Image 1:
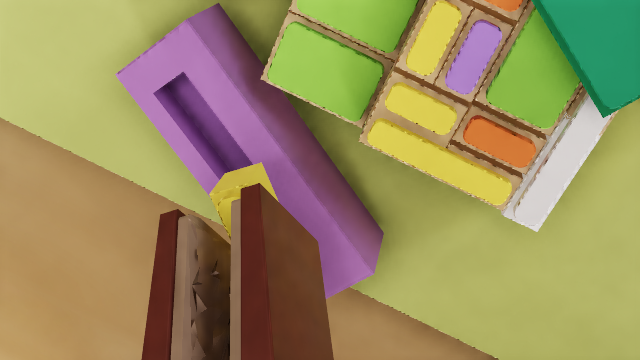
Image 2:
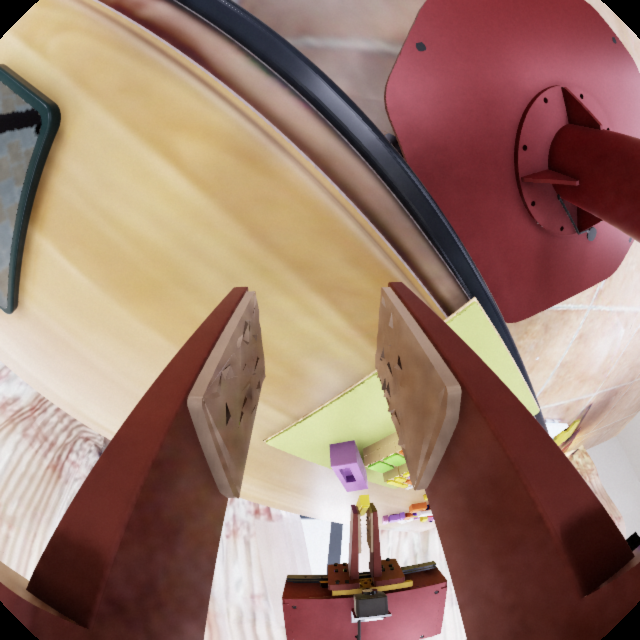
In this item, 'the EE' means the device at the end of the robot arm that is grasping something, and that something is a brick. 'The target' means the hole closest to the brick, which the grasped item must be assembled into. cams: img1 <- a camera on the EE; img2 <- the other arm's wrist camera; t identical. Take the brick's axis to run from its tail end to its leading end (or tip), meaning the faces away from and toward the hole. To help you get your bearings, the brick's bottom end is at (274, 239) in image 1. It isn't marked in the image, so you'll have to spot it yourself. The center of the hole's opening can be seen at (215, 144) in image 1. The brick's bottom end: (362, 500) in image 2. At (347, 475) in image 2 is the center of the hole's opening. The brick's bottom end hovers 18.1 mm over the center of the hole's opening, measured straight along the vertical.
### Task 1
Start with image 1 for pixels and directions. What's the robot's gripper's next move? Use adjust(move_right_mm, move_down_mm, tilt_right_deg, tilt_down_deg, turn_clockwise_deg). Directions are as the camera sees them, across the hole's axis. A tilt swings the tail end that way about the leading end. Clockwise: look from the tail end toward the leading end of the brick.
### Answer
adjust(-17.5, -12.0, 0, -1, -15)

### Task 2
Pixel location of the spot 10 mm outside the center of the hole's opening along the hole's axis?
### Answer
(199, 161)

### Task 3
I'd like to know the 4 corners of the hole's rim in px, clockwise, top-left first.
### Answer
(152, 93), (183, 71), (275, 194), (245, 213)

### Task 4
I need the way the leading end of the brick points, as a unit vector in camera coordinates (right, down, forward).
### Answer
[0.18, -0.41, 0.90]

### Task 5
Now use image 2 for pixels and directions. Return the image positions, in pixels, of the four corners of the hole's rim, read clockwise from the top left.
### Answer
(338, 469), (349, 467), (356, 481), (346, 482)

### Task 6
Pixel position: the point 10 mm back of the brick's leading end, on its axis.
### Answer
(363, 510)

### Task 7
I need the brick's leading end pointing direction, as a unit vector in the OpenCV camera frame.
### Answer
[-0.03, -0.62, 0.79]

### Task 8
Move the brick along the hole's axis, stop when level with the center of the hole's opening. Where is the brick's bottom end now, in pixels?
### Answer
(359, 482)

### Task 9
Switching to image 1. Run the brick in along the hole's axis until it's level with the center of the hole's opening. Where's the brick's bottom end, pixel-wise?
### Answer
(295, 201)

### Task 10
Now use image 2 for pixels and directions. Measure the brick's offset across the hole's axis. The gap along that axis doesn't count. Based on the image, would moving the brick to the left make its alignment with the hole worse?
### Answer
No

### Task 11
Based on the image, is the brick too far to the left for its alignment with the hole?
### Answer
No
